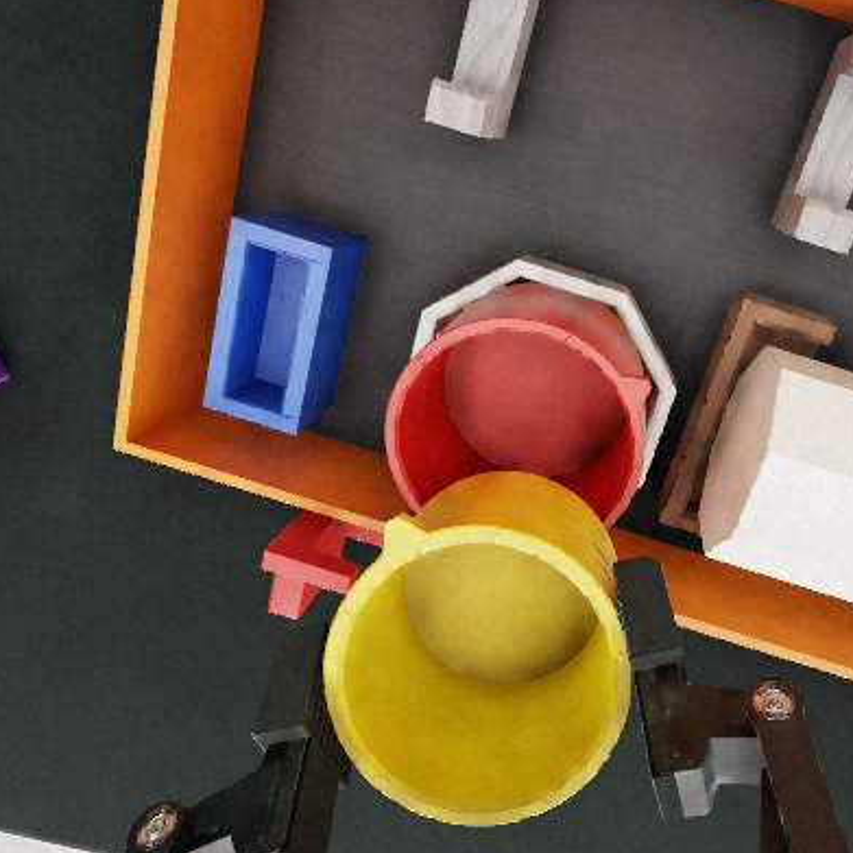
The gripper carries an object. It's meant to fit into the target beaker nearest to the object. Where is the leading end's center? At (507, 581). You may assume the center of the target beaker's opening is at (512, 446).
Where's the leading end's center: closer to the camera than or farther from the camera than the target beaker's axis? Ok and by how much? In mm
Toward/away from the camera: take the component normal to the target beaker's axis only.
26.7 mm farther
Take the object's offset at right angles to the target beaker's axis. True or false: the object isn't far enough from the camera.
False
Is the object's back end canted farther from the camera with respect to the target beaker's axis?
No
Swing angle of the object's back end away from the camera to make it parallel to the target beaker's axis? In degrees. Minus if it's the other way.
14
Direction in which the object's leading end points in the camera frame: [0.00, -0.06, 1.00]
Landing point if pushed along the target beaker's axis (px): (512, 562)
